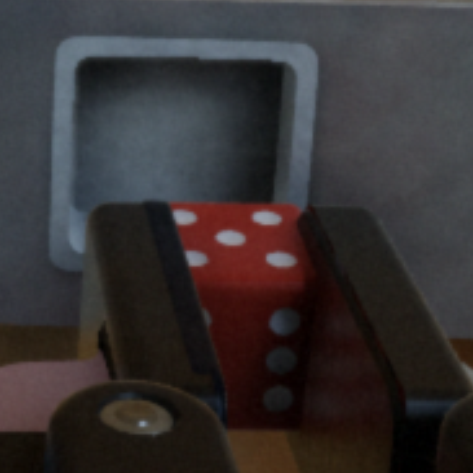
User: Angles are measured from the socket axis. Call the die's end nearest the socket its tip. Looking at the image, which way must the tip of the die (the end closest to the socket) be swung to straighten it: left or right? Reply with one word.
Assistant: right
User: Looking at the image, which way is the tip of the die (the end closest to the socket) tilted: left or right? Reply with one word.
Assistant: left
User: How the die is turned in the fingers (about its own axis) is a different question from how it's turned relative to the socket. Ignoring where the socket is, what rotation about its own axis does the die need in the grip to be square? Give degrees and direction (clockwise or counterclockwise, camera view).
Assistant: 2° clockwise
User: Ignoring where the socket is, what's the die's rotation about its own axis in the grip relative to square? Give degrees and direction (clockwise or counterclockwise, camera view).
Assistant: 2° counterclockwise
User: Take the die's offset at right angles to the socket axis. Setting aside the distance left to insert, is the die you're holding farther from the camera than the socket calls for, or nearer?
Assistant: Farther
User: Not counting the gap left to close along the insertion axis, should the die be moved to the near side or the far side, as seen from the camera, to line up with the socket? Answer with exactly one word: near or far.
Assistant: near
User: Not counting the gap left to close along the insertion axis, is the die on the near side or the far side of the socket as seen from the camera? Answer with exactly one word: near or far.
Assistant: far
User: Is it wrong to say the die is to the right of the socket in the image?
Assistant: No
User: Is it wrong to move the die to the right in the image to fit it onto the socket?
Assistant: Yes
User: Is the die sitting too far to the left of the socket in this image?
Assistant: No
